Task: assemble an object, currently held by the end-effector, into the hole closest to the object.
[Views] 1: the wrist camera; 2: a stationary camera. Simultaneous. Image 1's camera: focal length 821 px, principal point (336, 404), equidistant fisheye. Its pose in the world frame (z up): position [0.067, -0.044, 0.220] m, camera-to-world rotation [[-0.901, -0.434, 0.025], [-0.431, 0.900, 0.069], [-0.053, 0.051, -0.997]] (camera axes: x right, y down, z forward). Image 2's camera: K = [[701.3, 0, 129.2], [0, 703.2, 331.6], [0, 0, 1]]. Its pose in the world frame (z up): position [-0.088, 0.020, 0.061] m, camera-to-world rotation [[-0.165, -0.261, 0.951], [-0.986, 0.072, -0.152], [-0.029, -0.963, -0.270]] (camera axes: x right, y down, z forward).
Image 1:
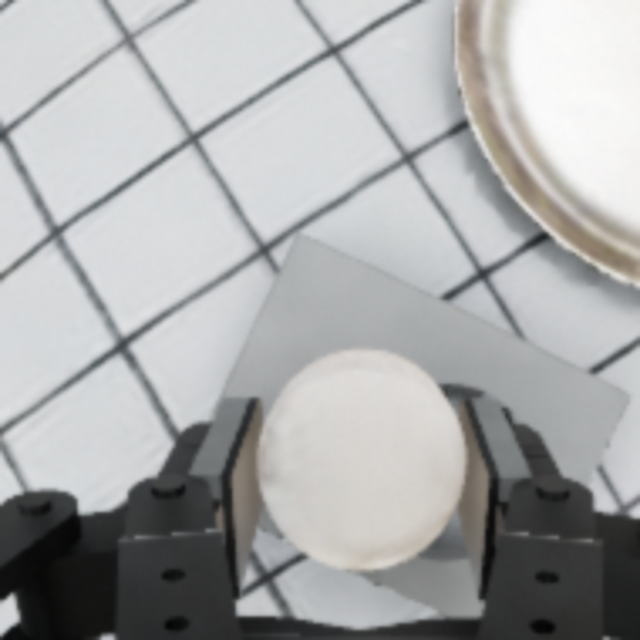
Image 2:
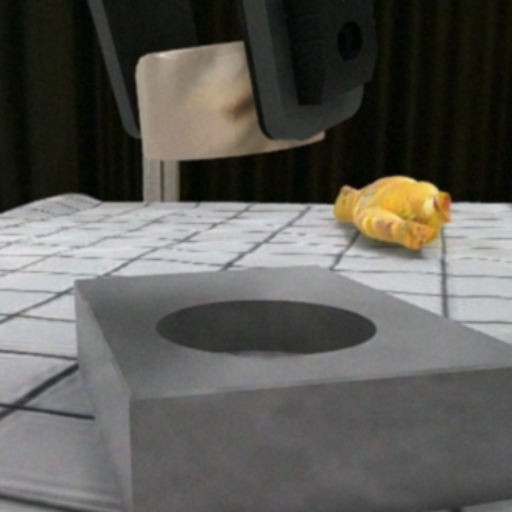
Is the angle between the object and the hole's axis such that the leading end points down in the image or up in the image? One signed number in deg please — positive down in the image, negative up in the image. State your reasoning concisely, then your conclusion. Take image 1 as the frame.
Leading end at (361, 446)
20 mm back along its center line: (360, 472)
If it were straight, that would be at (358, 458)
The difference has a component of 13.8 px down in the image
At about 5.69 px/mm, that's 13.8 / 5.69 = 2.4 mm
Its rear end leans asin(2.4 / 20) = 7° that way, so its leading end points up in the image
Final answer: -7
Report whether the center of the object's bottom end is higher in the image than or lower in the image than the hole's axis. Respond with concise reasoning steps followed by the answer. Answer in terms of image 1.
Leading end at (361, 446), hole at (448, 474)
Gap along the axis ≈ 34.2 mm
Pushed straight in, it lands at (364, 432)
Its miss has a component of 41.5 px up in the image
Scale that way ≈ 4.14 px/mm
Offset = 41.5 / 4.14 = 10.0 mm
Final answer: Higher
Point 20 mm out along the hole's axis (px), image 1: (455, 486)
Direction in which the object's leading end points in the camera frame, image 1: [0.03, -0.17, 0.98]
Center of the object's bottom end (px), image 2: (232, 144)
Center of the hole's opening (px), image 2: (263, 324)
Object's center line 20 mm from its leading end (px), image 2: (225, 45)
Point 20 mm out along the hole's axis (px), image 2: (265, 223)
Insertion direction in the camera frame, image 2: [0.03, 0.96, 0.27]
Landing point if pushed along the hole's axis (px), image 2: (230, 299)
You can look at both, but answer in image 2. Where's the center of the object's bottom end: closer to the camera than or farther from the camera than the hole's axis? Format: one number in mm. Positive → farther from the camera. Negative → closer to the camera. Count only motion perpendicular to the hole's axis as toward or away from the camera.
21.4
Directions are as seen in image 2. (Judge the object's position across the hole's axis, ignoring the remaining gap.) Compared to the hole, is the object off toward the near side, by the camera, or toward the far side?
Toward the far side, 21.4 mm.
